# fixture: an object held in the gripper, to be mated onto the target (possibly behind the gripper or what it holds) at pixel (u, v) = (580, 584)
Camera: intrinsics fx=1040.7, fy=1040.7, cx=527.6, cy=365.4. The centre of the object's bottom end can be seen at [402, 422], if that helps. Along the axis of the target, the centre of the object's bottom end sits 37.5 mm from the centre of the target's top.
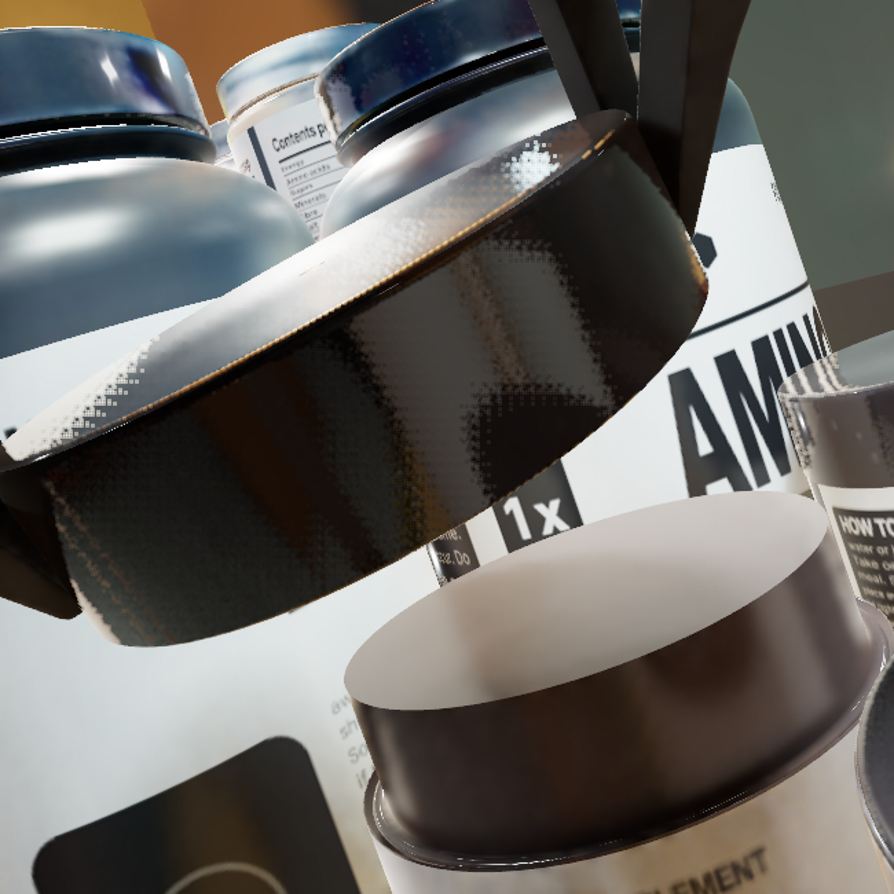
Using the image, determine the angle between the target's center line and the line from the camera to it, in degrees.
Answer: 75°

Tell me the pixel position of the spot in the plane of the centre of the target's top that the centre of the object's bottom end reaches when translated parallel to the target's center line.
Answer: [492, 672]

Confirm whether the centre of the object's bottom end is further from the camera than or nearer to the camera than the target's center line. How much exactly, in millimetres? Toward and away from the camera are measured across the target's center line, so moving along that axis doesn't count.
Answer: Nearer, 26.9 mm

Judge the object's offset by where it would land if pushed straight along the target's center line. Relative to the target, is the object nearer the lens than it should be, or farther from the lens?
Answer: Nearer

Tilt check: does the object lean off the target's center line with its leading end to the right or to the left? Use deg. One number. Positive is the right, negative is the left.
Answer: 10

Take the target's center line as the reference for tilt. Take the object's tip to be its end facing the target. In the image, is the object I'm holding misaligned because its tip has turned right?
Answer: Yes

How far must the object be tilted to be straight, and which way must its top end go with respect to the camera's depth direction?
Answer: 11 degrees, top end away from the camera

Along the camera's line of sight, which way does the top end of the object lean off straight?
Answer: Toward the camera
